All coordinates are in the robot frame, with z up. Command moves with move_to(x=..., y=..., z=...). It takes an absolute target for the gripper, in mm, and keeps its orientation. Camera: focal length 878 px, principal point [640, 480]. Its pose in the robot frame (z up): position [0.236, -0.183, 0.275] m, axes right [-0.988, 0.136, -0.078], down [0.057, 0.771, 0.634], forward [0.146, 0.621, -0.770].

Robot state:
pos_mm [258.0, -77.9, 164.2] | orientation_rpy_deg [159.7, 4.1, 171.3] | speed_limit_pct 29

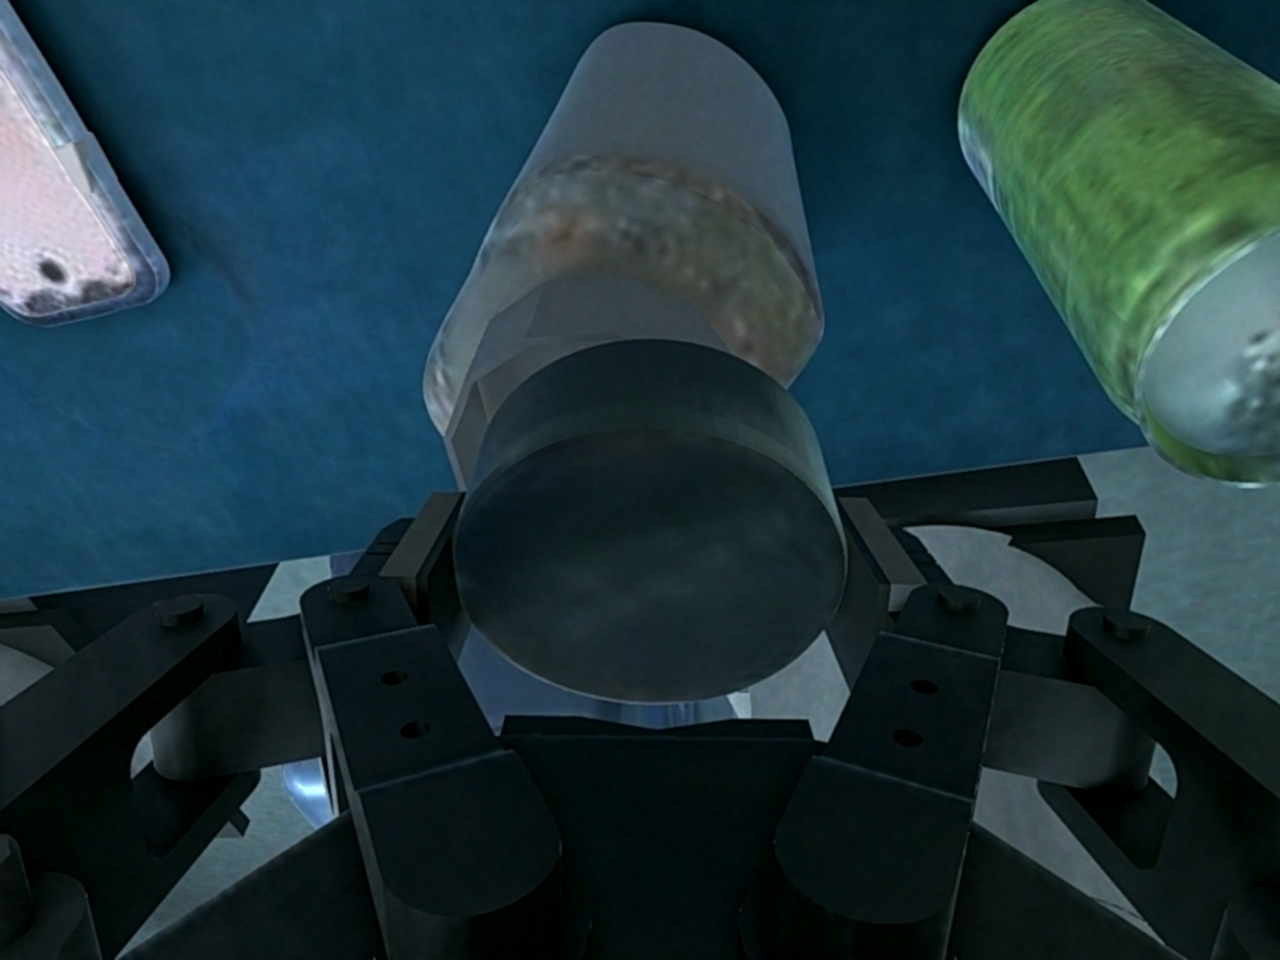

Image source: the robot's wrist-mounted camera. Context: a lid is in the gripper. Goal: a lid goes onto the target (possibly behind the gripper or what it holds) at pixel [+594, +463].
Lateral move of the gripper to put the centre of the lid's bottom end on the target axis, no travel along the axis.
move_to(x=268.6, y=-79.6, z=164.2)
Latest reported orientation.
[159.7, 4.1, 171.3]
